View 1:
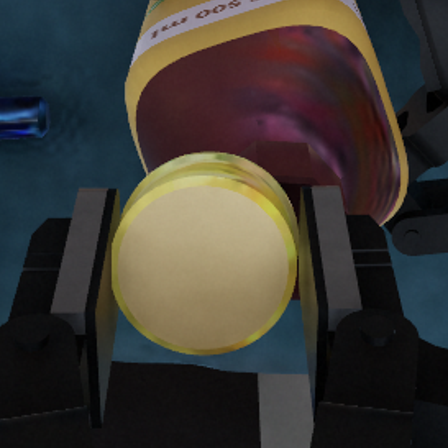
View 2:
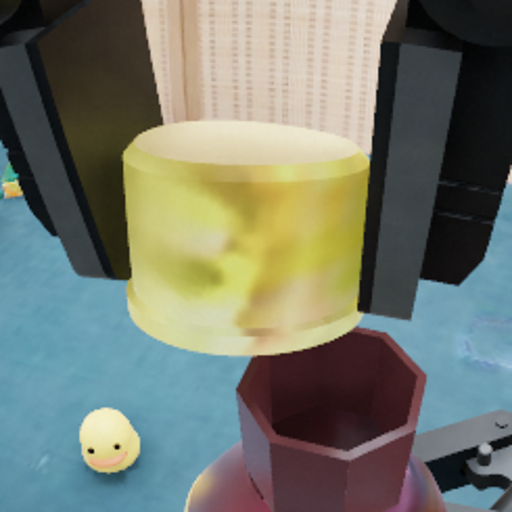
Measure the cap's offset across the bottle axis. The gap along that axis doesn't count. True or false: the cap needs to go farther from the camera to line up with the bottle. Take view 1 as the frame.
True
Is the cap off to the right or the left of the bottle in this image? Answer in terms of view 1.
The left
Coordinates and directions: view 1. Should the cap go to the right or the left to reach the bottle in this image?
The right
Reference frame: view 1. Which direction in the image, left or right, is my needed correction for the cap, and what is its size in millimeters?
Right, 13.7 mm
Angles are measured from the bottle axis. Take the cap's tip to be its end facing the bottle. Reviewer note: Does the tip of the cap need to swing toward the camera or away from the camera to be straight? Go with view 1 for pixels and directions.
The tip needs to swing 12° toward the camera.
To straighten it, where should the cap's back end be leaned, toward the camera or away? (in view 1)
It should be leaned away from the camera.
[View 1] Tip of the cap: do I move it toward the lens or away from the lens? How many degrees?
Toward the lens, 12°
